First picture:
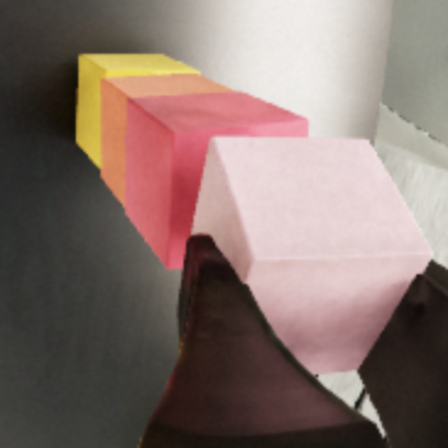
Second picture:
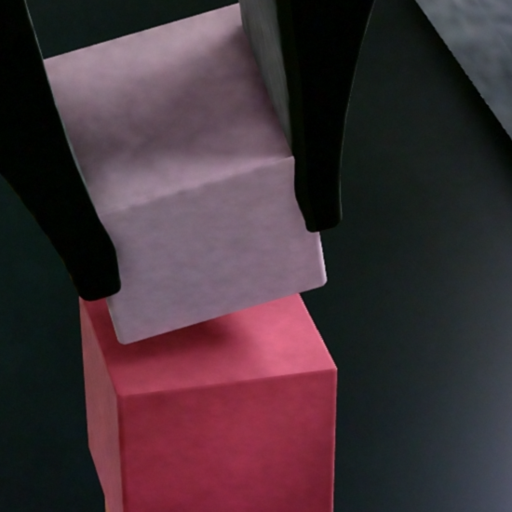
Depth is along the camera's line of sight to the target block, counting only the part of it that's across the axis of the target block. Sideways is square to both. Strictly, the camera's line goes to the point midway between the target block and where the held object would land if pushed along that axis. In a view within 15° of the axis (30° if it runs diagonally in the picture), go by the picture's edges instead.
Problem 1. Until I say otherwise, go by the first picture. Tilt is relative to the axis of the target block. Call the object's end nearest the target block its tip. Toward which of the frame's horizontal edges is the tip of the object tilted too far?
Toward the top edge

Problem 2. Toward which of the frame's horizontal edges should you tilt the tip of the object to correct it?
Toward the bottom edge

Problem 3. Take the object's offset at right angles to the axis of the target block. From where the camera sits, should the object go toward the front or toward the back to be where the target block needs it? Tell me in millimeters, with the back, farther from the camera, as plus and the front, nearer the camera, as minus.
+2.5 mm

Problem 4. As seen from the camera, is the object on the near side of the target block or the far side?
near

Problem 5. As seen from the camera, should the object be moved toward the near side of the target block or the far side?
far

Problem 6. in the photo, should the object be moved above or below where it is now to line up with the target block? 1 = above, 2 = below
2

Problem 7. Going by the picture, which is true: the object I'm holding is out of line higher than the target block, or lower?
higher
